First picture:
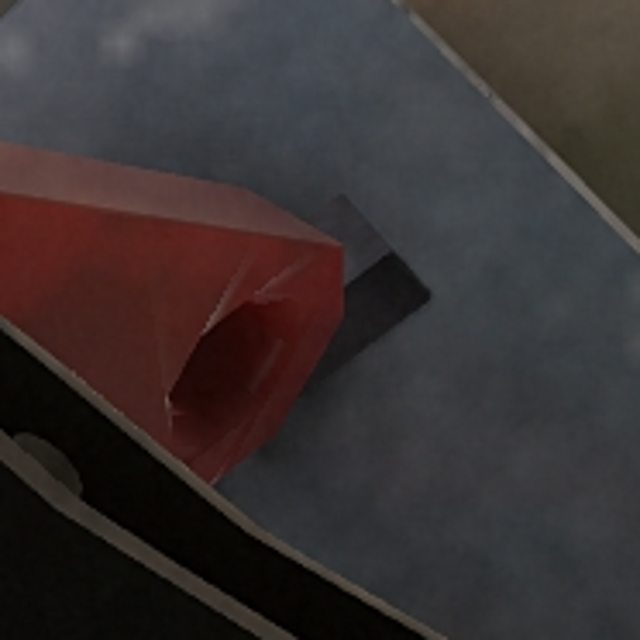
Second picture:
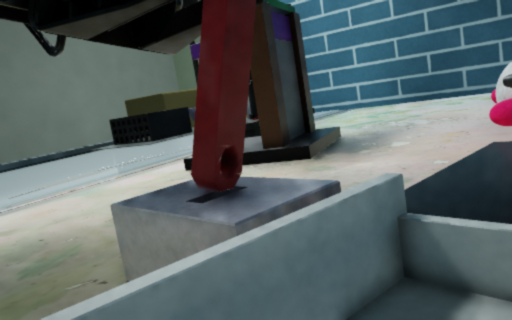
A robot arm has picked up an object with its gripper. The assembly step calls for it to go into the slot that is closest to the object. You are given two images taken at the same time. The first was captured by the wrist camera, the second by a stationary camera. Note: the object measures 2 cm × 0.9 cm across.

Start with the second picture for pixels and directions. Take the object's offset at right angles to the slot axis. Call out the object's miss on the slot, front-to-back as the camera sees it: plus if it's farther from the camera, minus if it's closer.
+0.7 mm
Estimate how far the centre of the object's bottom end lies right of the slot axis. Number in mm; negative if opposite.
0.0
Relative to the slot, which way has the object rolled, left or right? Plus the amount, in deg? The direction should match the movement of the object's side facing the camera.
right, 20°
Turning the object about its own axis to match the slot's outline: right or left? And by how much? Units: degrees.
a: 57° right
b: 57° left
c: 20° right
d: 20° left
d
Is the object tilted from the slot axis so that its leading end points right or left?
left
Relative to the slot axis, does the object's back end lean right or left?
right
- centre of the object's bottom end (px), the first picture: (262, 342)
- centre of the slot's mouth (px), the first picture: (270, 333)
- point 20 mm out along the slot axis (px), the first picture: (178, 319)
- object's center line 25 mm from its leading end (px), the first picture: (47, 326)
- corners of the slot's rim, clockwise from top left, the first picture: (124, 366), (342, 191), (435, 296), (201, 470)
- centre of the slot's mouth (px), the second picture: (217, 194)
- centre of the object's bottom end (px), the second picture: (216, 188)
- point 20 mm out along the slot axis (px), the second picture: (207, 138)
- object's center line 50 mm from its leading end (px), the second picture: (227, 43)
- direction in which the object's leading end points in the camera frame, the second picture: [-0.09, 0.99, 0.12]
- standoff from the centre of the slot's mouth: 2.0 mm
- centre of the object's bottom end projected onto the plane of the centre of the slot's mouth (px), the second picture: (217, 193)
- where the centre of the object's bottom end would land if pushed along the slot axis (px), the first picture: (270, 343)
